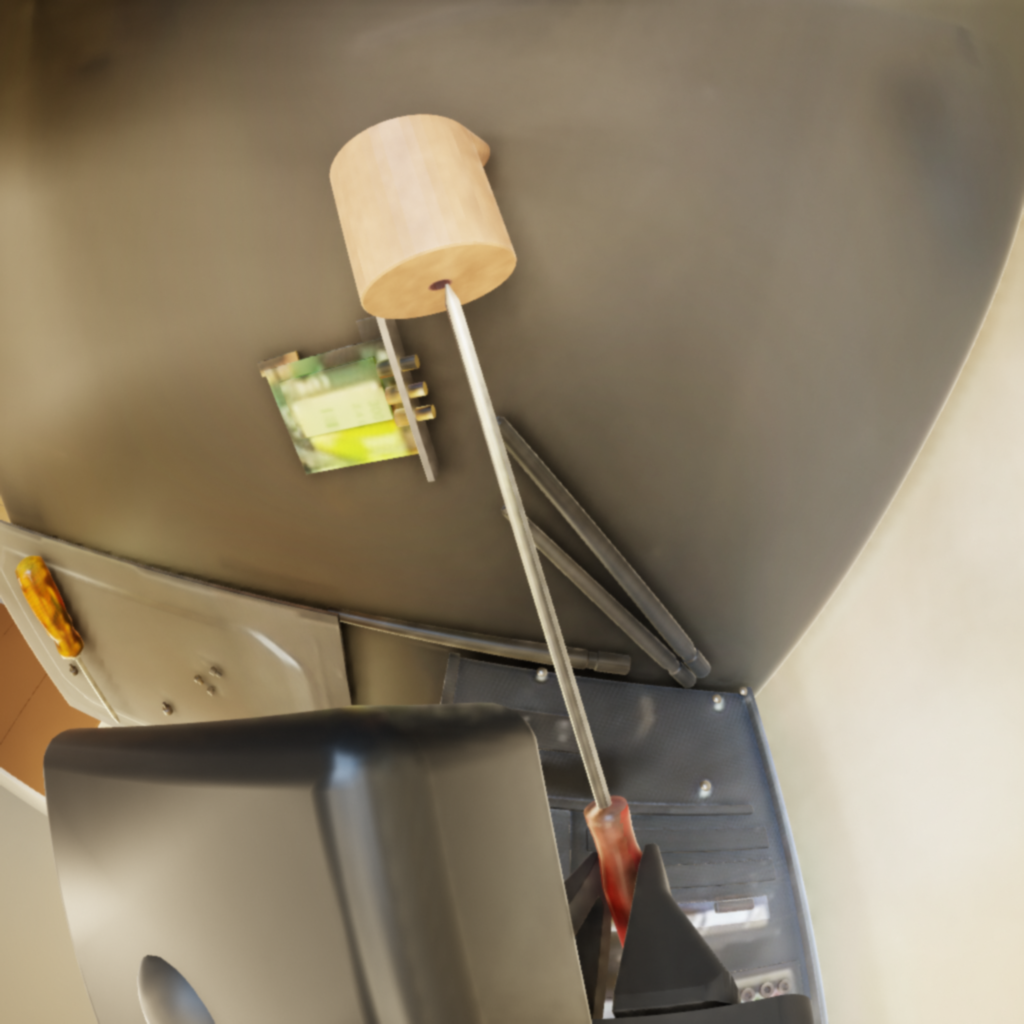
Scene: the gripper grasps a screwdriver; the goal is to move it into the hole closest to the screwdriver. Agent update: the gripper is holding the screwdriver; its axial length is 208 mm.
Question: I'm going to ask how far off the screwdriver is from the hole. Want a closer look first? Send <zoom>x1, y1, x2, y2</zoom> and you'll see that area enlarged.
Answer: <zoom>400, 250, 520, 370</zoom>
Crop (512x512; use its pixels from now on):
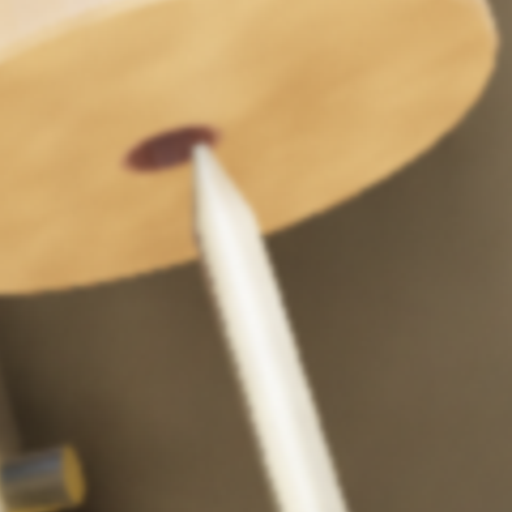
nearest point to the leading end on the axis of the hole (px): (173, 156)
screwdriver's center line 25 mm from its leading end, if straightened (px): (312, 506)
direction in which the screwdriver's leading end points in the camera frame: [-0.29, -0.96, 0.05]
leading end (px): (199, 148)
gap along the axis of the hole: 1 mm
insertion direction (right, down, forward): [-0.30, -0.95, -0.05]
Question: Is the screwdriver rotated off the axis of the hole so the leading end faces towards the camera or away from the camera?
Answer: away
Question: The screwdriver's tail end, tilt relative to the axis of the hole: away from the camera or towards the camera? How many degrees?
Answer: towards, 6°
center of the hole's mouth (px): (171, 149)
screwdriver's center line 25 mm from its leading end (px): (304, 496)
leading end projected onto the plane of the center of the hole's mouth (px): (197, 141)
